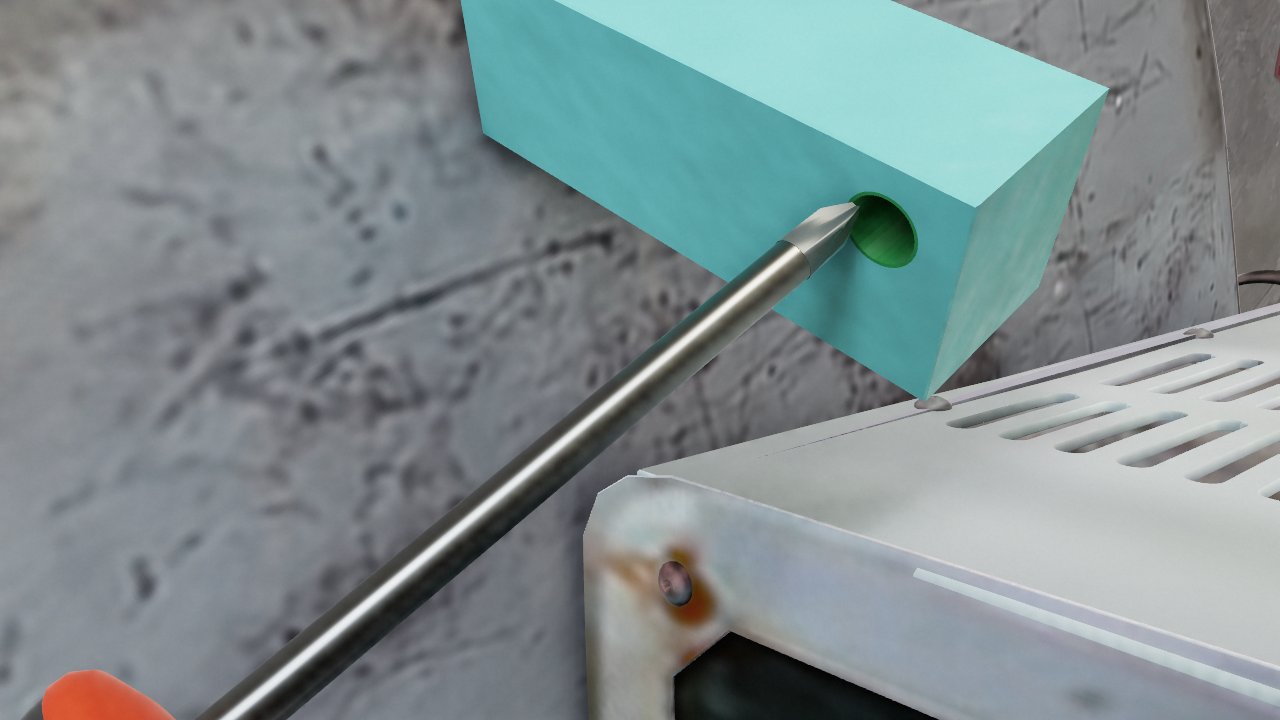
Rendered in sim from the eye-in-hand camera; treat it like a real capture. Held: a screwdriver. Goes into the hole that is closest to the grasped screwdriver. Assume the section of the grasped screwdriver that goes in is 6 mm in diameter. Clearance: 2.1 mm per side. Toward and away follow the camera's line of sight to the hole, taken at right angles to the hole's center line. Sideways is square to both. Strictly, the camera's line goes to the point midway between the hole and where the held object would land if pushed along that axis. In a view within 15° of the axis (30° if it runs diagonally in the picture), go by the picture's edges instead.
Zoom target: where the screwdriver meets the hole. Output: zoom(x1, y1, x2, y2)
zoom(720, 100, 940, 320)
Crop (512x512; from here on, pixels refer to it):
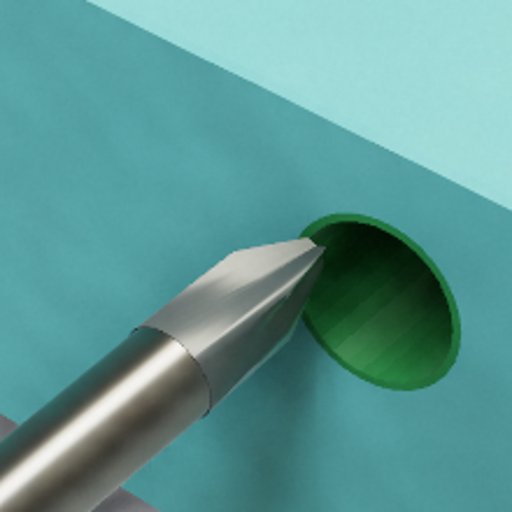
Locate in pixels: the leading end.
(316, 251)
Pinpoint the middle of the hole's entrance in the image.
(373, 303)
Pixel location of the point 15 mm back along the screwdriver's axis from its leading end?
(130, 405)
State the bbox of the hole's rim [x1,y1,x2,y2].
[297, 221, 452, 382]
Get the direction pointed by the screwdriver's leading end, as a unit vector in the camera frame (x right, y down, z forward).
[0.73, -0.59, 0.35]
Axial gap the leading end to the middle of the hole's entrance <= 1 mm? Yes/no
yes
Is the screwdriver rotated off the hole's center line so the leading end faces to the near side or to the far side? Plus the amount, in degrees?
near side, 7.6°
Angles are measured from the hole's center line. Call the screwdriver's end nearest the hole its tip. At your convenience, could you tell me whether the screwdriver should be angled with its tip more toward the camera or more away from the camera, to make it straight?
Away
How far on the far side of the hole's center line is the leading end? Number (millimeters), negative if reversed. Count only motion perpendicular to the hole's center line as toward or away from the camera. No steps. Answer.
0.1
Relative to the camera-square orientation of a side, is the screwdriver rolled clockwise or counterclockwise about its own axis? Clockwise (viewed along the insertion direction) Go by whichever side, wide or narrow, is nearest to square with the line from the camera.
counterclockwise
